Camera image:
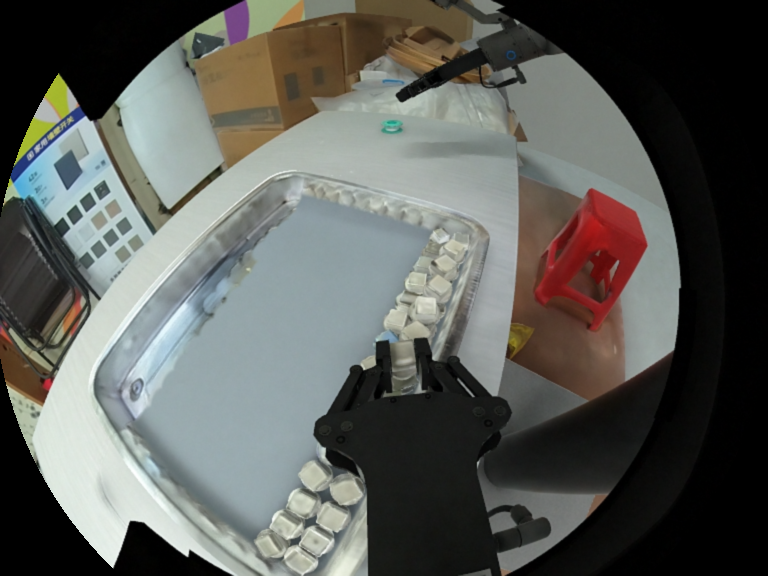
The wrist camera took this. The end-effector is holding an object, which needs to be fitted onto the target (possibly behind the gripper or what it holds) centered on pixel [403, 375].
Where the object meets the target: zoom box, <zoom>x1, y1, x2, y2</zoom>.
<zoom>370, 330, 470, 430</zoom>
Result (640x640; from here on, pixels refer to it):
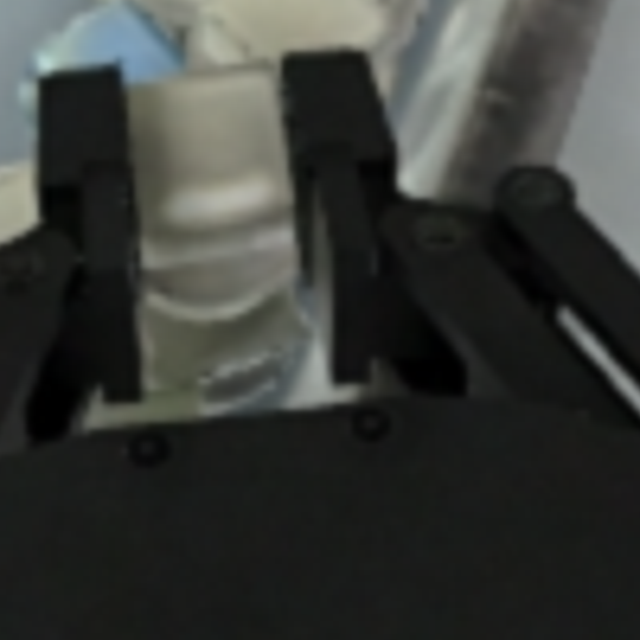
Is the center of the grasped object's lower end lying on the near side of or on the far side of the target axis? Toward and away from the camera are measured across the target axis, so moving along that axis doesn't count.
near side
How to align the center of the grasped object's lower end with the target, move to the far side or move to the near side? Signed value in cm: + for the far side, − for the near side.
0.24
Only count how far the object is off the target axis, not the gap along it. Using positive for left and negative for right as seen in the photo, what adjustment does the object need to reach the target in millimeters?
-1.8 mm
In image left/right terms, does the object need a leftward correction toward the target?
No
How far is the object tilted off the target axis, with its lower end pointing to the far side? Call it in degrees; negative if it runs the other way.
-1
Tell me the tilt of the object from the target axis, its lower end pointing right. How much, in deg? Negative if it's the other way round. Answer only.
1
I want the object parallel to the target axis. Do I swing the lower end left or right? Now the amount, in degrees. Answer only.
1° left
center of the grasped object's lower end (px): [202, 245]
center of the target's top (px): [211, 293]
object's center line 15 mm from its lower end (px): [205, 195]
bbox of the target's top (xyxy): [107, 197, 317, 392]
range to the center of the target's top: 22.5 cm
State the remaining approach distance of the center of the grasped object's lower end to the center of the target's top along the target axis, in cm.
Unclear at this size: about 1.90 to 4.30 cm. A closer look would help.
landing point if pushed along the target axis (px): [195, 309]
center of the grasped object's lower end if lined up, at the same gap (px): [220, 227]
